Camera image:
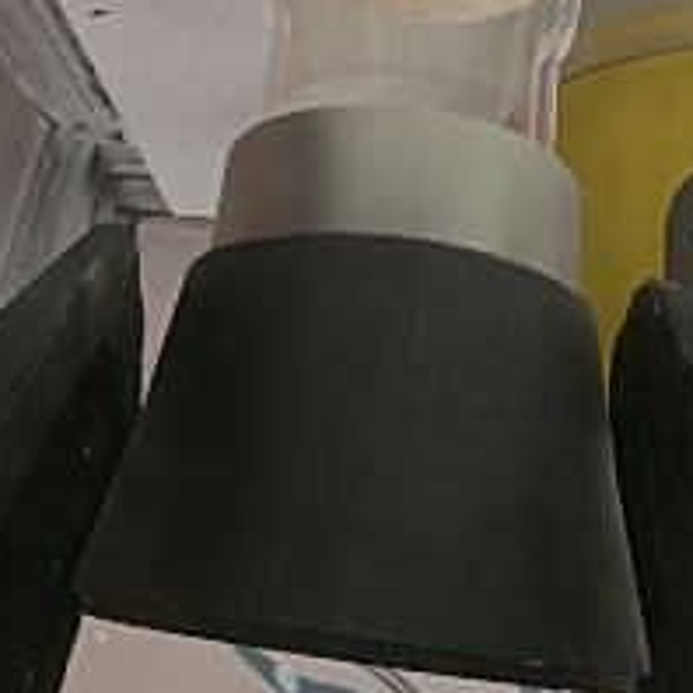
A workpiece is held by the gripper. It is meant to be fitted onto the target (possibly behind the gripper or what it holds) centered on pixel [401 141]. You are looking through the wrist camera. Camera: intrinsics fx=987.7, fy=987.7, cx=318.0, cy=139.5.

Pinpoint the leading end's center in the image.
(399, 185)

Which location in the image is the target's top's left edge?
(254, 123)

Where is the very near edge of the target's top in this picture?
(410, 66)

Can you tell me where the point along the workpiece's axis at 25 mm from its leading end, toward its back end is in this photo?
(380, 371)

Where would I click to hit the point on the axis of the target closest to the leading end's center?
(396, 180)

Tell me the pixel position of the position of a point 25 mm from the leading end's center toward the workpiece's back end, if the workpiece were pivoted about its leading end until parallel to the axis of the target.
(376, 371)

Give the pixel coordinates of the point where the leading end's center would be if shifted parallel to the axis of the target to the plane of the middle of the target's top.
(403, 147)

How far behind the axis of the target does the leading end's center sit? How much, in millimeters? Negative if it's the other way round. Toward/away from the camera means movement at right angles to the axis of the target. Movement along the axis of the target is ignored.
1.8

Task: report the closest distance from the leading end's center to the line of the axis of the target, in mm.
1.8
